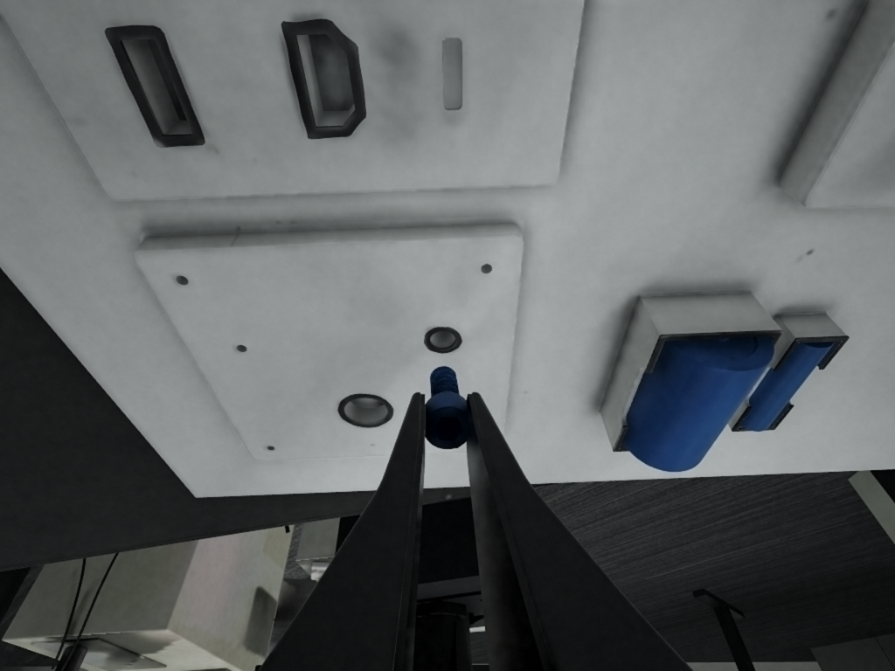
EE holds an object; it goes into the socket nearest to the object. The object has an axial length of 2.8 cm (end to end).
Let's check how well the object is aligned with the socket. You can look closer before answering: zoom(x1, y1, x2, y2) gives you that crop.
zoom(300, 290, 540, 530)
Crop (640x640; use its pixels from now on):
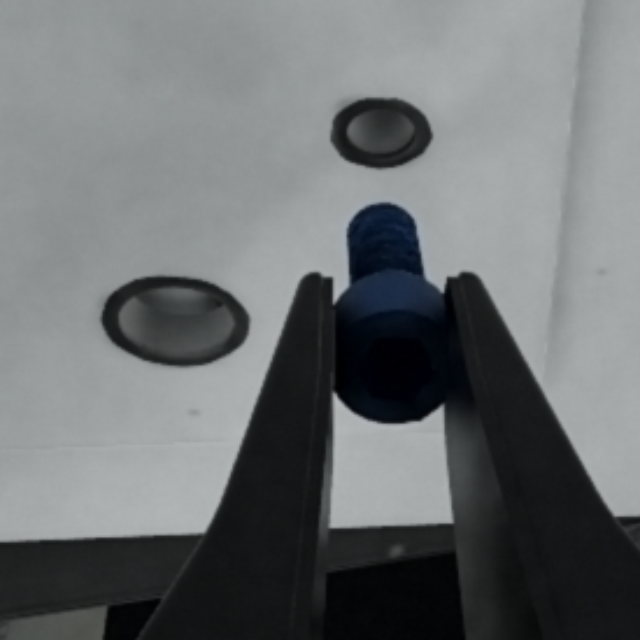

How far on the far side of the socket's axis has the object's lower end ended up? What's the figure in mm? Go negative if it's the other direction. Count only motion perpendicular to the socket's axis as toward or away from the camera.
-1.8

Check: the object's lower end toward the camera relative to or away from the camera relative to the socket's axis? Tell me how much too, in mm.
toward, 1.8 mm

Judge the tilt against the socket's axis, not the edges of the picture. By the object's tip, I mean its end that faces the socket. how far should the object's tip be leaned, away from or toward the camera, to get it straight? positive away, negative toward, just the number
-23°

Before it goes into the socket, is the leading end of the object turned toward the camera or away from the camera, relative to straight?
away

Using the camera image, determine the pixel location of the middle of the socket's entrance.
(380, 134)

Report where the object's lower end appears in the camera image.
(381, 232)

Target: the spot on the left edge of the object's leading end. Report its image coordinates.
(346, 234)

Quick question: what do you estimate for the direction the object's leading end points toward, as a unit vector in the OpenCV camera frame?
[-0.03, -0.35, 0.94]

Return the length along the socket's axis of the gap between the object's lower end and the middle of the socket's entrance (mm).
18.2 mm

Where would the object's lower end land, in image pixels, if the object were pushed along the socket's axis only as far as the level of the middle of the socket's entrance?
(378, 124)
